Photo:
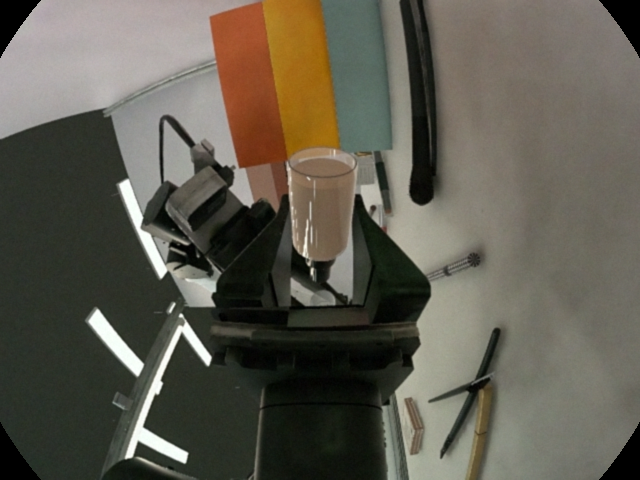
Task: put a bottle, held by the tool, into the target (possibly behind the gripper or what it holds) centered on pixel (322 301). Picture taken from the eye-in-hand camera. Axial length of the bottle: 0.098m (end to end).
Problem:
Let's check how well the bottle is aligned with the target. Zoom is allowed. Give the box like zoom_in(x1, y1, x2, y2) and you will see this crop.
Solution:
zoom_in(260, 200, 390, 330)
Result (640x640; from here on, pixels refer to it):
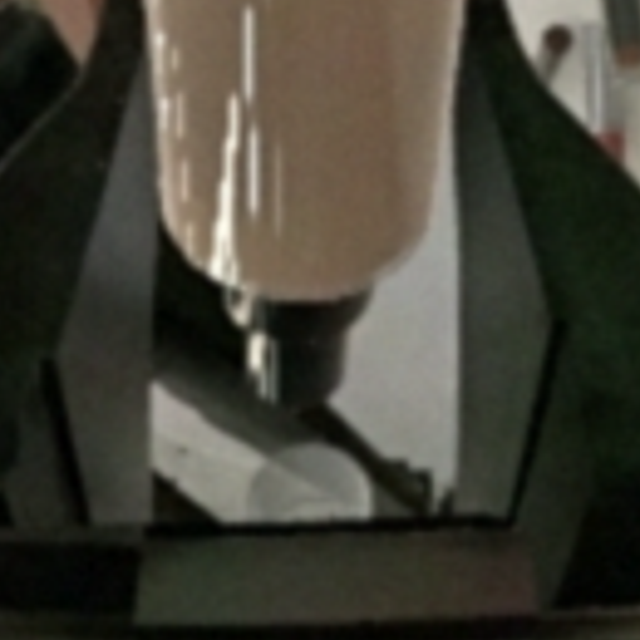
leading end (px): (296, 370)
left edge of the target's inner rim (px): (250, 511)
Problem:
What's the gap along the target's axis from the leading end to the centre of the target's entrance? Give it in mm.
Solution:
Hard to tell from this far: about 31 to 55 mm. A closer look would settle it.
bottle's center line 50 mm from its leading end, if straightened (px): (268, 198)
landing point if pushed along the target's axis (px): (308, 449)
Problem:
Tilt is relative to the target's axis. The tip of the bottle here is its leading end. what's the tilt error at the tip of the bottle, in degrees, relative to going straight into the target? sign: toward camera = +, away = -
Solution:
+11°
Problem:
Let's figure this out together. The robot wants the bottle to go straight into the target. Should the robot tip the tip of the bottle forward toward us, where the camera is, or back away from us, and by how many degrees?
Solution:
Back away from us, 11 degrees.
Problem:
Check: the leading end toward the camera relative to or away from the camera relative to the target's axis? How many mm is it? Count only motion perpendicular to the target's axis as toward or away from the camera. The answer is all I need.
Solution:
away, 10.2 mm
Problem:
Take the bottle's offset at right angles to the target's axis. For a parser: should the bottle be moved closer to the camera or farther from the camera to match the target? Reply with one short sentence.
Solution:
It should be moved closer to the camera.
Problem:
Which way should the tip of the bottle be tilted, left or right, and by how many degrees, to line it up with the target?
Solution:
Right, 6 degrees
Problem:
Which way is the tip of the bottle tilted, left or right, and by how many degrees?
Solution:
Left, 6 degrees
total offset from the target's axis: 10.3 mm
